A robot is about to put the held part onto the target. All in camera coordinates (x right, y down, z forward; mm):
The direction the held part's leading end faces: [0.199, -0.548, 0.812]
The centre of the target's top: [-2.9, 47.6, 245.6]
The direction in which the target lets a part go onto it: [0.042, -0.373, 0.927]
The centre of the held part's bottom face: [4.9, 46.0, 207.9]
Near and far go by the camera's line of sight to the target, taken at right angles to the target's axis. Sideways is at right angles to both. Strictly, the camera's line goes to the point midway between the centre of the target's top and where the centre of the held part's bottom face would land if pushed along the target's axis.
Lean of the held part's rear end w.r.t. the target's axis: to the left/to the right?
left
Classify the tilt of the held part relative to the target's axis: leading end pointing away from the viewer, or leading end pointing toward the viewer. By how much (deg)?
toward, 12°
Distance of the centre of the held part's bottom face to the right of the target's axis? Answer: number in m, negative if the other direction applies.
0.0084
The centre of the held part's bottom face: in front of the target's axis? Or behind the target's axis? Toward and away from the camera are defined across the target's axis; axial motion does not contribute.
in front
